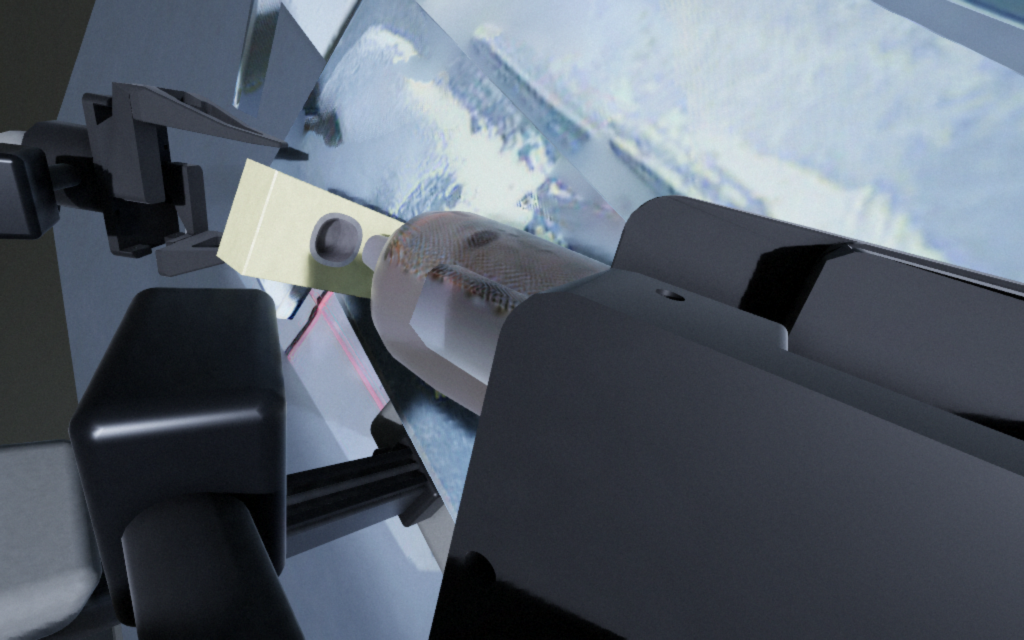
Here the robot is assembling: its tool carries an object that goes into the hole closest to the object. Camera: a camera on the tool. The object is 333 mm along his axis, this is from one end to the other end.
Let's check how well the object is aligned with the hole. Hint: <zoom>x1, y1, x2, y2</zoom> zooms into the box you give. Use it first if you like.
<zoom>220, 140, 470, 390</zoom>
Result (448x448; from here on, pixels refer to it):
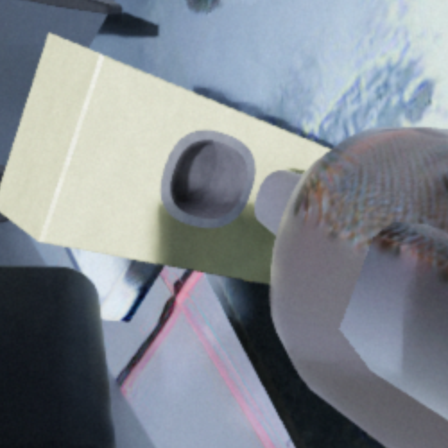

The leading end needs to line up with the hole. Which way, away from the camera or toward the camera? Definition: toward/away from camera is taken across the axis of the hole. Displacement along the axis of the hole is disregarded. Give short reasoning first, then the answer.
Leading end at (282, 200), hole at (210, 180)
Gap along the axis ≈ 16.0 mm
Pushed straight in, it lands at (247, 183)
Its miss has a component of 34.8 px away from the camera
Scale that way ≈ 3.29 px/mm
Offset = 34.8 / 3.29 = 10.6 mm
=> toward

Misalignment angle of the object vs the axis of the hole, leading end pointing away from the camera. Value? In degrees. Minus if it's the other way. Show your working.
Leading end at (282, 200)
50 mm back along its center line: (410, 266)
If it were straight, that would be at (409, 263)
The difference has a component of 2.4 px away from the camera
At about 2.87 px/mm, that's 2.4 / 2.87 = 0.8 mm
Its tail end leans asin(0.8 / 50) = 1° that way, so its leading end points toward the camera
=> -1
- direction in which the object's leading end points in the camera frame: [-0.77, -0.39, 0.51]
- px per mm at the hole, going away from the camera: 3.4
